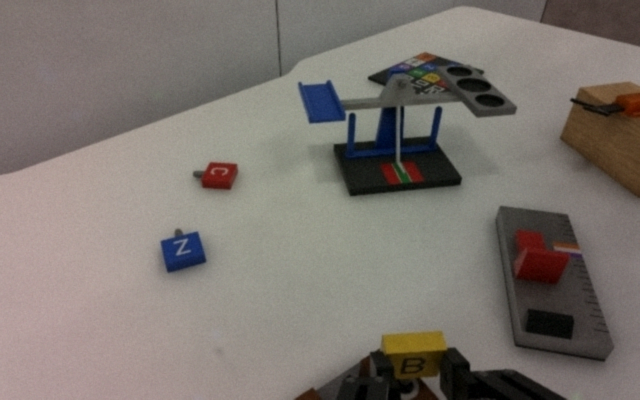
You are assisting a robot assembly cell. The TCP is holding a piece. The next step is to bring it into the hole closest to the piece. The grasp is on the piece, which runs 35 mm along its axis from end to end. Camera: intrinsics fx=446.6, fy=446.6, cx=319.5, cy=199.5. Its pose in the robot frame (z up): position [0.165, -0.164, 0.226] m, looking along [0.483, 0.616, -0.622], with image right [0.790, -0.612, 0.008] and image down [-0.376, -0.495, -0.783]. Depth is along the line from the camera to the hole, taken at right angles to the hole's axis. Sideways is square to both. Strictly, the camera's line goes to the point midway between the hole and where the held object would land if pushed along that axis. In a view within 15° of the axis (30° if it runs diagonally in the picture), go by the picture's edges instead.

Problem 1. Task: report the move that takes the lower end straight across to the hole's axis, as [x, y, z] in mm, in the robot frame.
[-1.3, -1.2, 0.0]
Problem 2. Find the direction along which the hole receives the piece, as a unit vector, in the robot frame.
[0.00, 0.00, -1.00]
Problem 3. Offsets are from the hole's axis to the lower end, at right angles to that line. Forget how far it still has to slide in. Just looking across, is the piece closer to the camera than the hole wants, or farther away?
farther away
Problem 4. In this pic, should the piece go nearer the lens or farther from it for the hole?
Nearer
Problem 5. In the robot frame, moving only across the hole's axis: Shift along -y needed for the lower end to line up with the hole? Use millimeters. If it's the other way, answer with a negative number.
1.2
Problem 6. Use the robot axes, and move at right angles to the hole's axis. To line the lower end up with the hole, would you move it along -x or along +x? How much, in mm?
1.3 mm -x
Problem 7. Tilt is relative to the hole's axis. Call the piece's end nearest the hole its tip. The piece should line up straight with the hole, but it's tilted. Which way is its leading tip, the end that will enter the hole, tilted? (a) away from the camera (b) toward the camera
a
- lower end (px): x=404, y=380
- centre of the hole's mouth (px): x=404, y=385
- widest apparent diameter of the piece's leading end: 12 px
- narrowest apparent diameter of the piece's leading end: 10 px
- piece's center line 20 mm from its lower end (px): x=409, y=359
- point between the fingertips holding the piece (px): x=412, y=369
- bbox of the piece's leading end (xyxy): [399, 375, 410, 385]
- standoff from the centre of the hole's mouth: 1.4 mm
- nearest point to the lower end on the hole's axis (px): x=404, y=383
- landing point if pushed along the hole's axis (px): x=404, y=381
